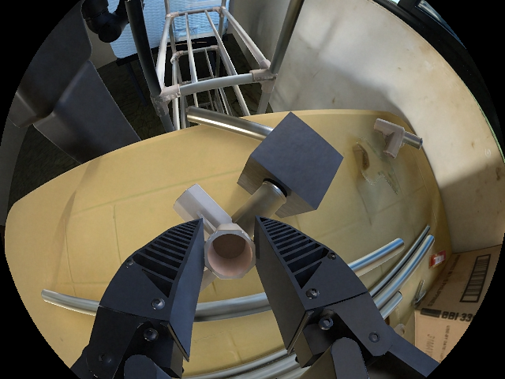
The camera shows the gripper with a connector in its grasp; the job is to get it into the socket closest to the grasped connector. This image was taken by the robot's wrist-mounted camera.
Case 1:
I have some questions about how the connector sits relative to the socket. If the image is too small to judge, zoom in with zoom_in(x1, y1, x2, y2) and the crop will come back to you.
zoom_in(190, 160, 330, 300)
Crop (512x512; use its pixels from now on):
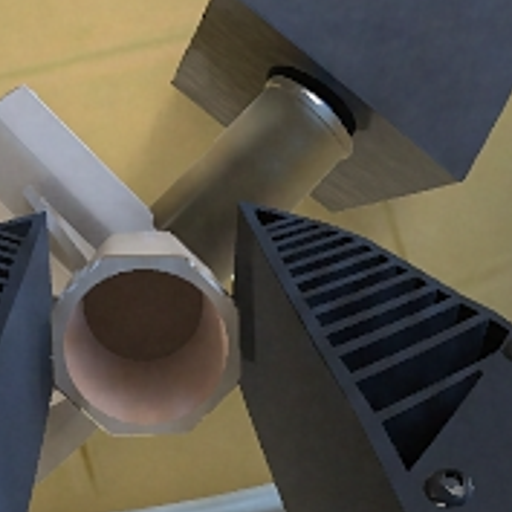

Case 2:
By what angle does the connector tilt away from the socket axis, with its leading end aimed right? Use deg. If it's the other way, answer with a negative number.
+7

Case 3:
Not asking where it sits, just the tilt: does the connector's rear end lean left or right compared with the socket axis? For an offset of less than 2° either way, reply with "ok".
left

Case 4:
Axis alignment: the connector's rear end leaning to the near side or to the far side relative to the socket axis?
far side

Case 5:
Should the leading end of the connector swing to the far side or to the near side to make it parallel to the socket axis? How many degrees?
far side, 8°

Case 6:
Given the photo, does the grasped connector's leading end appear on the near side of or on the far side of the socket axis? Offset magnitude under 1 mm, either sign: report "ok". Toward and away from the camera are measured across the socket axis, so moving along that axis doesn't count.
near side

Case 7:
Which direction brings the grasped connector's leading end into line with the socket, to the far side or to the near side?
far side

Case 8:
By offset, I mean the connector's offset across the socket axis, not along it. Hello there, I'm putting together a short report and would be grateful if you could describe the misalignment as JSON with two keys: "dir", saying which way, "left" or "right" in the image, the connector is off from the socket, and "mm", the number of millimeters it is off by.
{"dir": "right", "mm": 2.1}

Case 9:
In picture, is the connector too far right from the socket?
Yes

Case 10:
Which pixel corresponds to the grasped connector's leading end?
(320, 105)

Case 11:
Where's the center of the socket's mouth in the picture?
(310, 102)

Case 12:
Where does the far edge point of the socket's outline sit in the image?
(299, 118)

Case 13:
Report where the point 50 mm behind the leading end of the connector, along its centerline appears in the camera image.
(151, 281)

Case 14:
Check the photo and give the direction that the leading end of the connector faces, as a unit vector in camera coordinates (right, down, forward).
[0.69, -0.70, 0.18]

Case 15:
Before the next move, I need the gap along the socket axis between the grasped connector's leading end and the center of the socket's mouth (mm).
2.7 mm
